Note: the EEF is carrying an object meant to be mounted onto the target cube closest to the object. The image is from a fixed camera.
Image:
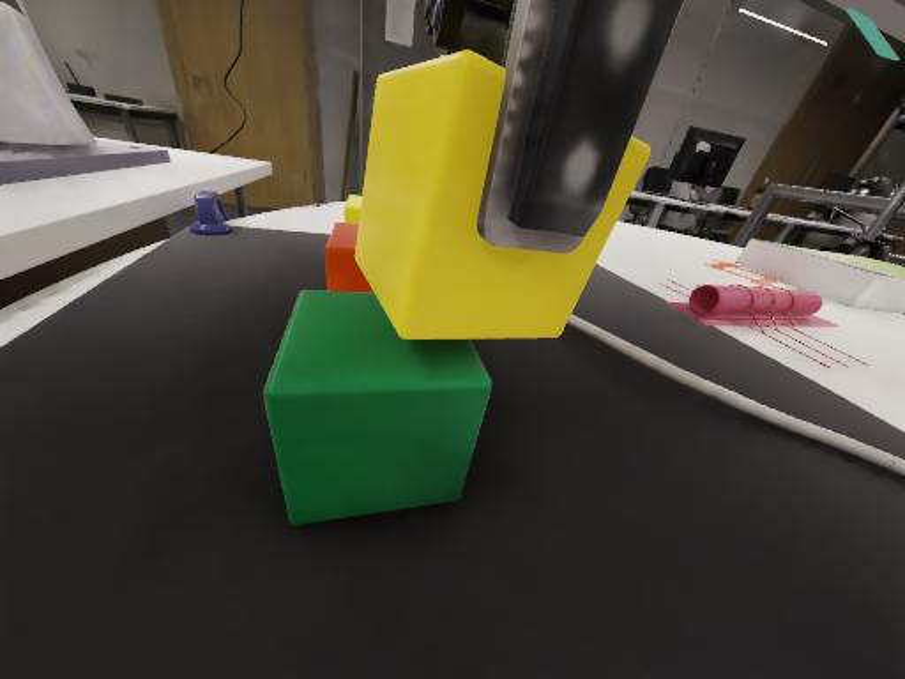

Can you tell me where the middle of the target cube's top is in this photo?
[383, 327]
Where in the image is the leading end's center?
[451, 298]
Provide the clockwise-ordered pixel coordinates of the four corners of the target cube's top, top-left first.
[299, 287], [448, 294], [496, 382], [259, 391]
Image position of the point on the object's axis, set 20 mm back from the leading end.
[469, 233]
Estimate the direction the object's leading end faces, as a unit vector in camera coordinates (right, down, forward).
[-0.26, 0.85, 0.47]
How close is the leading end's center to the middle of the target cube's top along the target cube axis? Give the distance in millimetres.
6.1 mm
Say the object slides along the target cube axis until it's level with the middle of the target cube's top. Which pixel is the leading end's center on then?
[448, 315]
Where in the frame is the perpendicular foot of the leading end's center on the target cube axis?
[384, 308]
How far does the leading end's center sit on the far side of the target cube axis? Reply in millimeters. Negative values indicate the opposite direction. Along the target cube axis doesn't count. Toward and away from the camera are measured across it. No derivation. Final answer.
12.3
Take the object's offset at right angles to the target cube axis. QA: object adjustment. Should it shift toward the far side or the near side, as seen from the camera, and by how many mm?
Near side, 12.3 mm
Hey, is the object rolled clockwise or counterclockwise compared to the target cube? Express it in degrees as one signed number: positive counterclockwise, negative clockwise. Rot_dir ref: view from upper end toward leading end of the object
12
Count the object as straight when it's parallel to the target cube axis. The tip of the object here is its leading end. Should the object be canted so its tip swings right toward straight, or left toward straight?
Right
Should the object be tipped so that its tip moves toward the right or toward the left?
Its tip should move toward the right.
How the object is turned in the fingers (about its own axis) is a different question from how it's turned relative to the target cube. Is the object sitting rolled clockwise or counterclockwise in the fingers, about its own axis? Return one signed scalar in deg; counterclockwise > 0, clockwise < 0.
12
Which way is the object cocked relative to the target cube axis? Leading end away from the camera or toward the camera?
Toward
